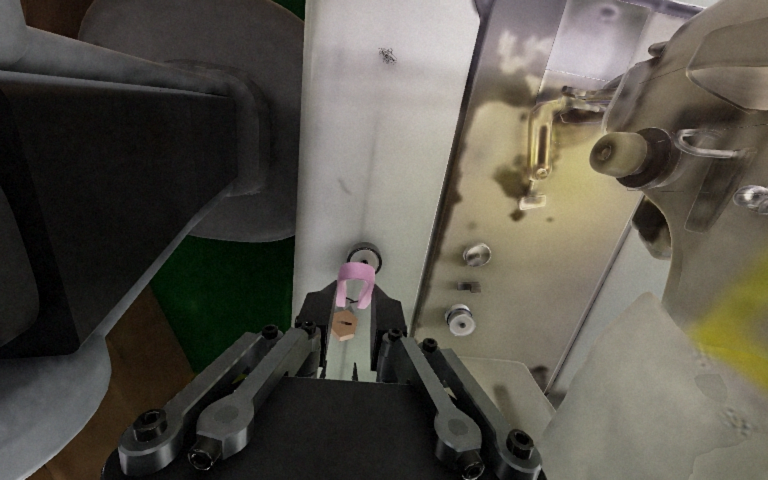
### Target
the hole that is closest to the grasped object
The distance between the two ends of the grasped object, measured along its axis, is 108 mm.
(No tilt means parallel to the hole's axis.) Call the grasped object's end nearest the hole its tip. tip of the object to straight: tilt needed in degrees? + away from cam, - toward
-11°

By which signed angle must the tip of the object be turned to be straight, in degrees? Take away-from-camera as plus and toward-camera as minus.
-11°

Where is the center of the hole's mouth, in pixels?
(344, 322)

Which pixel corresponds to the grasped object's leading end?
(349, 310)

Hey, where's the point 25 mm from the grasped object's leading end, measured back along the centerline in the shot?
(351, 304)

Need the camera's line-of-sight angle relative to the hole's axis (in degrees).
19

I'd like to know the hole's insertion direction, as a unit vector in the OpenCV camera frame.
[-0.18, 0.56, 0.81]

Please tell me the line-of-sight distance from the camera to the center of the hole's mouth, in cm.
29.1 cm

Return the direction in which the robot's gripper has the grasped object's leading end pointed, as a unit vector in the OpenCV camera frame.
[-0.14, 0.40, 0.90]

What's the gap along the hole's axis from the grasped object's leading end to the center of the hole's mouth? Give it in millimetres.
Unclear at this size: probably 17 to 47 mm. A closer look would settle it.

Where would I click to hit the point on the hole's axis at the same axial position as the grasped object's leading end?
(346, 309)

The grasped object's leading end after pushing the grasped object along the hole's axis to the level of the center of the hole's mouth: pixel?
(346, 324)

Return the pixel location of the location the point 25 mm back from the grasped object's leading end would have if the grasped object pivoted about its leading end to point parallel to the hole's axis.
(352, 298)
